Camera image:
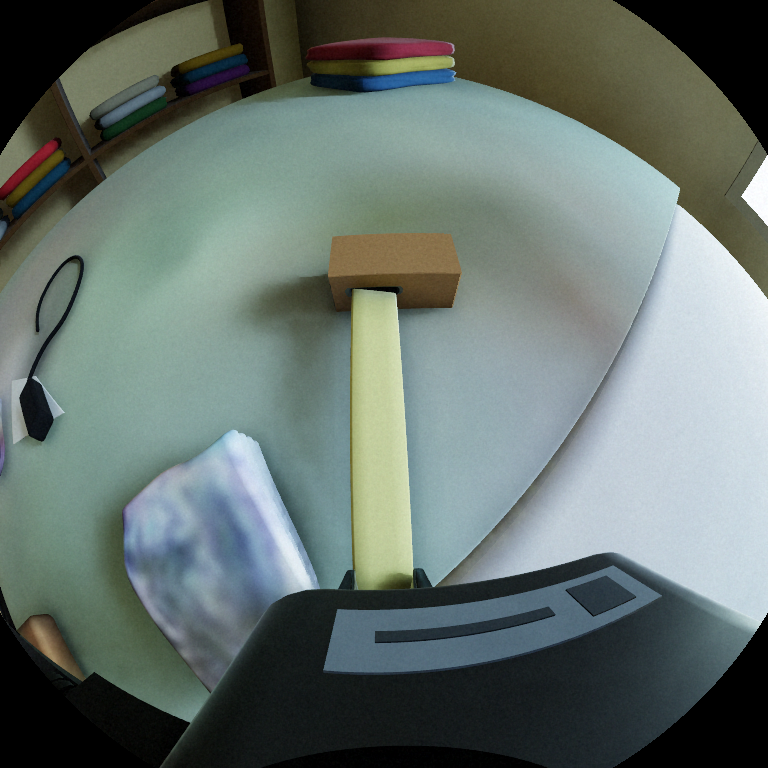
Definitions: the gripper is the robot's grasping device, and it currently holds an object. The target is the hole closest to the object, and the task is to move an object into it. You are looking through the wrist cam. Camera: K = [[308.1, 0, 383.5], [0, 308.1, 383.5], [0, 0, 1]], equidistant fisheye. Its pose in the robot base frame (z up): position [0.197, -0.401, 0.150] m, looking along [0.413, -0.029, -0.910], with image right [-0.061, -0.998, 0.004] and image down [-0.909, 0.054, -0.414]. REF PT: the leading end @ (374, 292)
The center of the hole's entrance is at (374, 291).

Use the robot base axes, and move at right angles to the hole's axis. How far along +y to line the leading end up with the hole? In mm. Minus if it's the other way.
0.0
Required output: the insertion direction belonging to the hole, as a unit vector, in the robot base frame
[1.00, -0.02, 0.00]
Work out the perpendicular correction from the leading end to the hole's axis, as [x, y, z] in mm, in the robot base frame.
[0.0, 0.0, -1.7]
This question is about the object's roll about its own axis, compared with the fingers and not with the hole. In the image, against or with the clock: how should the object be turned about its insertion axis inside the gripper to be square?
against the clock
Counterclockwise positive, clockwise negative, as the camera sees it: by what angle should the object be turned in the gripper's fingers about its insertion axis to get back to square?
12°
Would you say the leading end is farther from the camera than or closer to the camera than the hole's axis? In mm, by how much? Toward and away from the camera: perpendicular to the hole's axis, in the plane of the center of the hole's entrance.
closer, 1.7 mm
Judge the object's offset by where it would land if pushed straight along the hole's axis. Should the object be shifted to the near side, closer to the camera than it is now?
No
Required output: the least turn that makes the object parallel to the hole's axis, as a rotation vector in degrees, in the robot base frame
[0, 0, 0]
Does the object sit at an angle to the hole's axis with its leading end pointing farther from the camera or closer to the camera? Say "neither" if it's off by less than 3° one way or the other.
neither
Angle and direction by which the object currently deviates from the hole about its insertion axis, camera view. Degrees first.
12° clockwise
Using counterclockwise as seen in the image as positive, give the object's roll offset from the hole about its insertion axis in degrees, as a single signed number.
-12
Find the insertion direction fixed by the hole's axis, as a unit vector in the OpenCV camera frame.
[-0.04, -0.91, 0.41]
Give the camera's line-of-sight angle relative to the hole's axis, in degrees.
48°
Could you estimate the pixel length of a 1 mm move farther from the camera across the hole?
1.1
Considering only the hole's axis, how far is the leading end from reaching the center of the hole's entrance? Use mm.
2.3 mm
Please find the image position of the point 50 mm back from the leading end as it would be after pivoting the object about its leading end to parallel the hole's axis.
(376, 367)
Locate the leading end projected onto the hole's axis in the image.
(374, 294)
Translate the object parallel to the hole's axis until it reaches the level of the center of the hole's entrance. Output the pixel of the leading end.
(374, 289)
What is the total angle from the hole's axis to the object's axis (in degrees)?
0°
